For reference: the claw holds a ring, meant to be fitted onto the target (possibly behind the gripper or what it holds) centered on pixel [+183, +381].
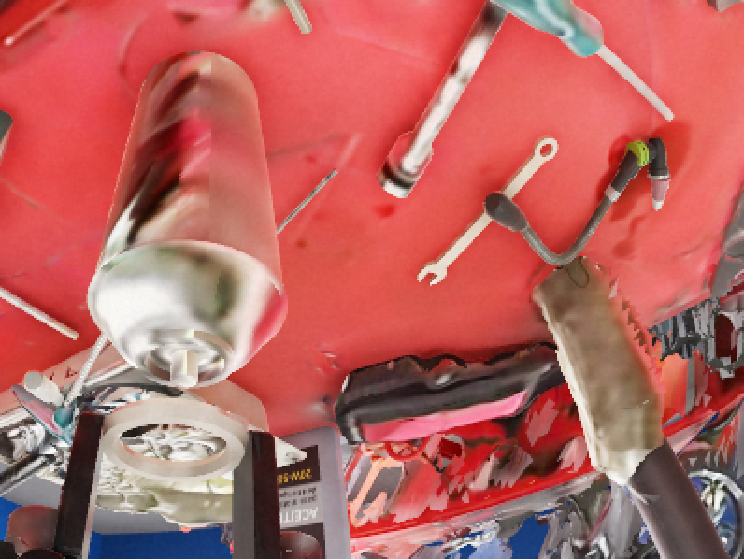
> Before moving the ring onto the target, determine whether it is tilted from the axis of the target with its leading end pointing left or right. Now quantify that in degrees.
Right, 1°
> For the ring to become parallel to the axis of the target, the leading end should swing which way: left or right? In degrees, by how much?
Left, 1°
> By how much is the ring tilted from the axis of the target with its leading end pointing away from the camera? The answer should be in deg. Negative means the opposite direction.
7
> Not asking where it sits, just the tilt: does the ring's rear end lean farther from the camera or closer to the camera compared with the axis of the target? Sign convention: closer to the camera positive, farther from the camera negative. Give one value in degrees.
7
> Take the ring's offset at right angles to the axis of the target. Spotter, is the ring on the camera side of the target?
Yes
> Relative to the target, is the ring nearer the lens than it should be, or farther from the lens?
Nearer
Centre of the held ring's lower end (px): [173, 435]
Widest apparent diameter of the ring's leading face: 147 px
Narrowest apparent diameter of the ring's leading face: 70 px
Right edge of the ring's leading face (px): [246, 439]
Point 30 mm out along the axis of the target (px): [178, 477]
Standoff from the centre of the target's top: 19 mm
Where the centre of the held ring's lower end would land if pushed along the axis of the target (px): [177, 376]
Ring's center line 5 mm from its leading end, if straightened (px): [172, 452]
